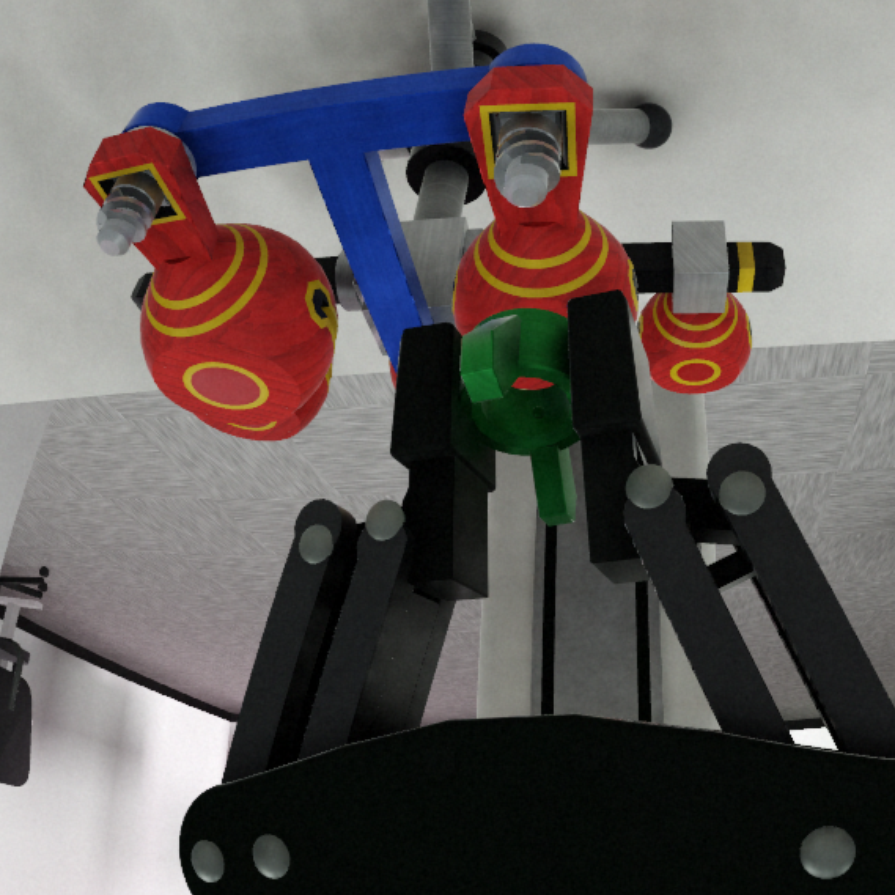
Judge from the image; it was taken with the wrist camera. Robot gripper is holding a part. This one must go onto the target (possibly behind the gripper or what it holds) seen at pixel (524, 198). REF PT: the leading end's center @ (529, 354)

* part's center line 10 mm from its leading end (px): (525, 408)
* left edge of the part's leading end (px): (464, 349)

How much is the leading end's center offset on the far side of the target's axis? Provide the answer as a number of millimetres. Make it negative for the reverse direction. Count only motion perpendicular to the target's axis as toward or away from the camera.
2.2

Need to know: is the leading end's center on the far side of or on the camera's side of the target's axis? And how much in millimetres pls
2.2 mm to the far side
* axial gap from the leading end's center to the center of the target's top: 29.0 mm
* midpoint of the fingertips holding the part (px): (527, 352)

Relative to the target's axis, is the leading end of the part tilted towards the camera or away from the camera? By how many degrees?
9° away

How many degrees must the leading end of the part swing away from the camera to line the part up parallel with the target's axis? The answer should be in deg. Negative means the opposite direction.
-9
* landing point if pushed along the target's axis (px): (541, 209)
